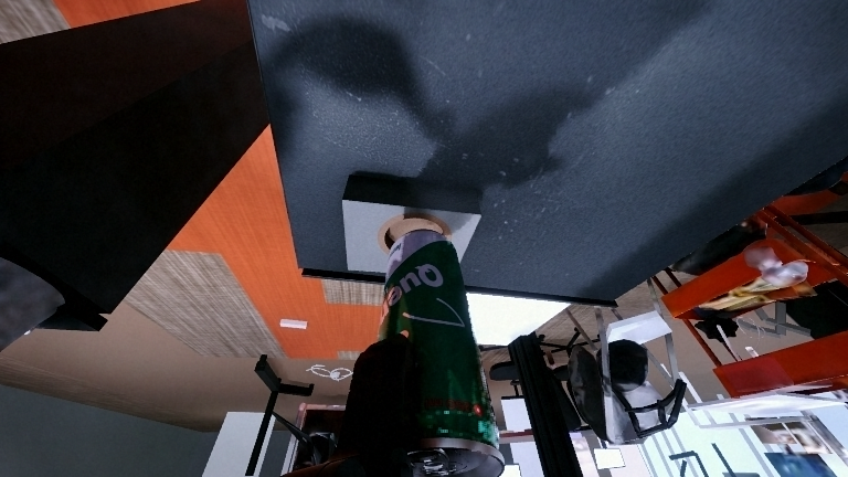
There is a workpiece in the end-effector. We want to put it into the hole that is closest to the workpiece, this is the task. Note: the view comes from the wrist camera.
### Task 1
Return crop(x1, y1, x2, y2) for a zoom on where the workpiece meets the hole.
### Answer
crop(100, 7, 570, 477)
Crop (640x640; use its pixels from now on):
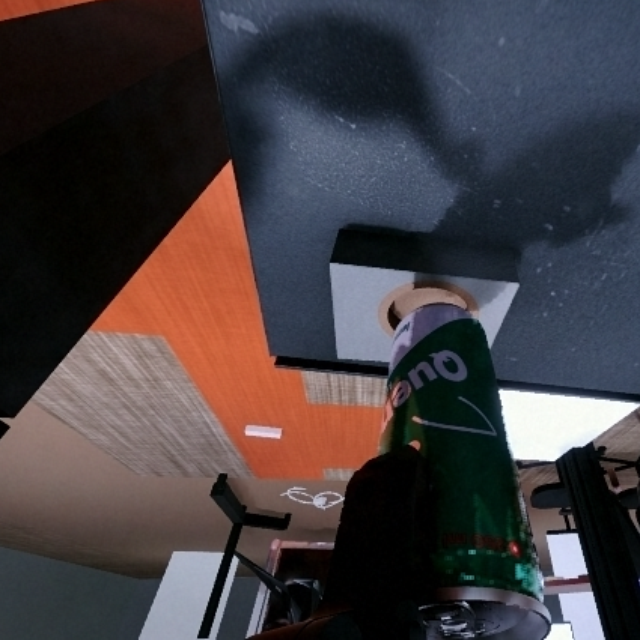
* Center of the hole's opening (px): (428,317)

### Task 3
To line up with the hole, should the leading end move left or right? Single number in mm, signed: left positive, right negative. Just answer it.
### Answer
6

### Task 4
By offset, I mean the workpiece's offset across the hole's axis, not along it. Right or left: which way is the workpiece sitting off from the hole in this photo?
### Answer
right
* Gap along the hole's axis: 33 mm
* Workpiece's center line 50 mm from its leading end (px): (442,401)
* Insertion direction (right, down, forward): [-0.03, -0.74, 0.67]
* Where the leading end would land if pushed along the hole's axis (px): (437,295)
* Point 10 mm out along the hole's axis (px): (428,328)
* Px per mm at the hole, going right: 1.5
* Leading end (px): (439,335)

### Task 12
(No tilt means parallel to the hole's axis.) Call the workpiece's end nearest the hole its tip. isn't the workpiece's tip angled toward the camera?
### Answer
no

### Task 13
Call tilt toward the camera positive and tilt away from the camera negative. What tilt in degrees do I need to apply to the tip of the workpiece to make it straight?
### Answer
+15°
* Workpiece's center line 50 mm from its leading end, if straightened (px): (442,416)

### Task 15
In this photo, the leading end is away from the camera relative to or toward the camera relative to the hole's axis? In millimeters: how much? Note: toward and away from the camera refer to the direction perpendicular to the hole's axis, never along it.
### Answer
Toward, 21 mm

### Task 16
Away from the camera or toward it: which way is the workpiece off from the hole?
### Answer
toward
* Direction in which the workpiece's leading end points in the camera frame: [-0.03, -0.55, 0.83]
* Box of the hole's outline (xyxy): [387, 288, 469, 342]
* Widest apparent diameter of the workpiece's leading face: 81 px
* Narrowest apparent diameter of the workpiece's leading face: 65 px
